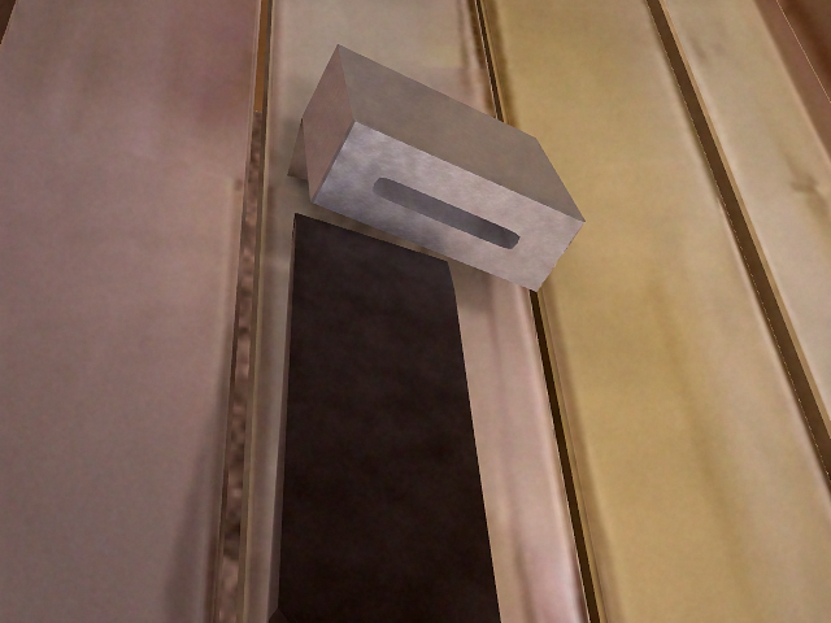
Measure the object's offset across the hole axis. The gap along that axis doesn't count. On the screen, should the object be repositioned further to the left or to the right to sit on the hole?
It should be repositioned further to the right.
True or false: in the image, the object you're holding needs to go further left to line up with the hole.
False
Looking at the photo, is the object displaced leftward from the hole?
Yes
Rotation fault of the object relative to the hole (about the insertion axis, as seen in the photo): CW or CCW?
CCW
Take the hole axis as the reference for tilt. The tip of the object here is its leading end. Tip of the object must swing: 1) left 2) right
1
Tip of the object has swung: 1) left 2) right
2
